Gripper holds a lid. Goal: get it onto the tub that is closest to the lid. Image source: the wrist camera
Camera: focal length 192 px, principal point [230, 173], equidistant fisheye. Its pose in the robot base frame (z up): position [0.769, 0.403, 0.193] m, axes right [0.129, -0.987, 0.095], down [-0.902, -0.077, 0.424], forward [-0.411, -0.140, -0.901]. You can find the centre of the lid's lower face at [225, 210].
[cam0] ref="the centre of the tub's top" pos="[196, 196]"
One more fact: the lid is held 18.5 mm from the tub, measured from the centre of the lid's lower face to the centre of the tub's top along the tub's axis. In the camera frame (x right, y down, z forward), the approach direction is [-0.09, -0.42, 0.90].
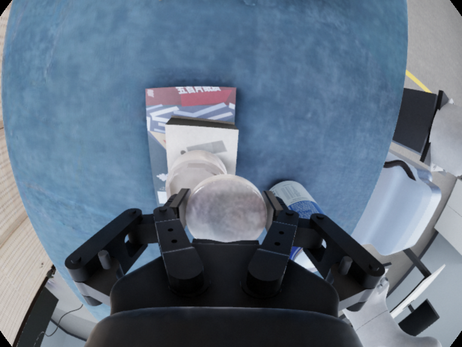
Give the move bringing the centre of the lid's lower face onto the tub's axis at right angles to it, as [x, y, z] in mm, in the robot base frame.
[-0.1, 23.3, 0.0]
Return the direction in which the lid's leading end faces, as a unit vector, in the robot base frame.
[-0.15, -0.10, -0.98]
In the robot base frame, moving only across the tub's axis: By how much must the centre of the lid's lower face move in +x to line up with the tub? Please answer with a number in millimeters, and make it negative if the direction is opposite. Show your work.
Move right ≈ -23.2 mm, along [0.08, -1.00, 0.00]
Move away from the camera ≈ -1.8 mm, along [-1.00, -0.08, 0.00]
x: -23.2 × 0.08 + -1.8 × -1.0 = -0.1 mm
Answer: -0.1
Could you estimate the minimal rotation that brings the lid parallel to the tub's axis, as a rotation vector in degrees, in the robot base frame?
[6, -9, 0]
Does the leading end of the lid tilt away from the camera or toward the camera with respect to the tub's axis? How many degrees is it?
Away, 9 degrees
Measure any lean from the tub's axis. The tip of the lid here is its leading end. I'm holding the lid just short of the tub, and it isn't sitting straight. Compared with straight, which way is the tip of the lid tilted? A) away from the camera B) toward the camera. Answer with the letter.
A
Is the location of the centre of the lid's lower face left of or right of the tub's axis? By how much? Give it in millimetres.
Right, 23.2 mm
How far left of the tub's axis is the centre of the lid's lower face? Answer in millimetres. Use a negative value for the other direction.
-23.2
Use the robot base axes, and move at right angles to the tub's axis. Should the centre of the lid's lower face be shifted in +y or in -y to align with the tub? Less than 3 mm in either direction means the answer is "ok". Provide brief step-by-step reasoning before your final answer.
Move right ≈ -23.2 mm, along [0.08, -1.00, 0.00]
Move away from the camera ≈ -1.8 mm, along [-1.00, -0.08, 0.00]
y: -23.2 × -1.0 + -1.8 × -0.08 = 23.3 mm
Answer: +y
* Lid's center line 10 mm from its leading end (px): [225, 217]
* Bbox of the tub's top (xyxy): [165, 167, 227, 220]
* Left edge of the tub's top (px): [165, 195]
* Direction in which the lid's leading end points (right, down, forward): [-0.01, -0.28, 0.96]
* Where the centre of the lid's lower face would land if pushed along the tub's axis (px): [224, 197]
